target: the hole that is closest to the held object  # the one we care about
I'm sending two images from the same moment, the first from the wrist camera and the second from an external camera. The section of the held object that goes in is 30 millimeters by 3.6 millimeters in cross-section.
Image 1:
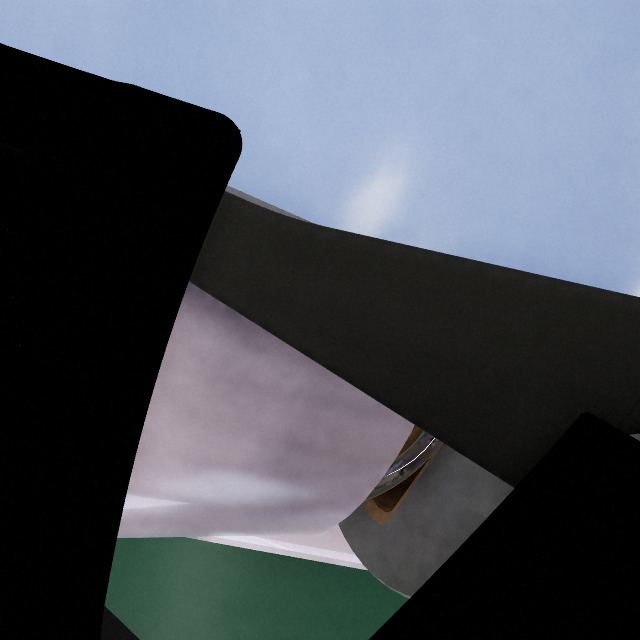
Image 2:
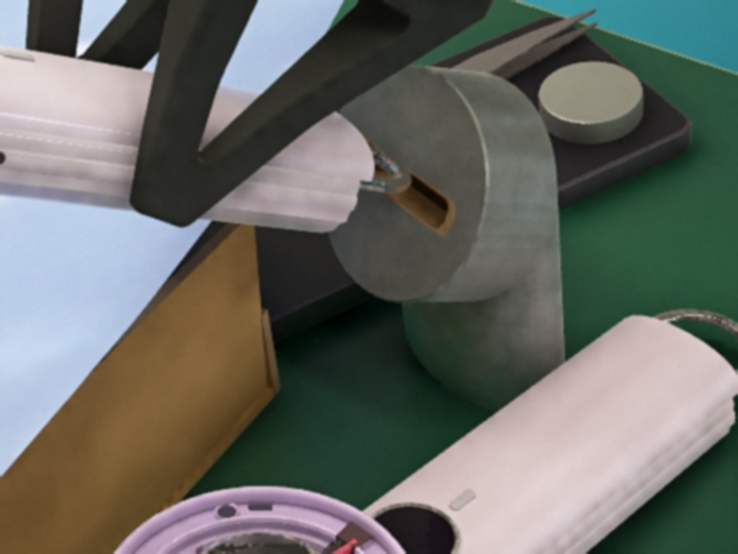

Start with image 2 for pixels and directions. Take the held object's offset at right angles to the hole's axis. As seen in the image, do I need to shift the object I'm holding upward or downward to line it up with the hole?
downward
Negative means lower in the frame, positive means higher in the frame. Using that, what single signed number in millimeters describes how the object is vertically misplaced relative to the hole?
+4.0 mm
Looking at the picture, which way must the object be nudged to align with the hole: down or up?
Down
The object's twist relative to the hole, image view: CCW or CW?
CCW
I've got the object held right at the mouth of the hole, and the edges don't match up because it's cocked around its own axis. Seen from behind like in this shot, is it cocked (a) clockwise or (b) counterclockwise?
b
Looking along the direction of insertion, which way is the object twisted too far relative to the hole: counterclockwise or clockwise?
counterclockwise
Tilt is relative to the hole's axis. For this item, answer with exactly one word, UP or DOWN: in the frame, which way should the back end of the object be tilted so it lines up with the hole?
DOWN
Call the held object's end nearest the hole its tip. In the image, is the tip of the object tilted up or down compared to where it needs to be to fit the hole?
down
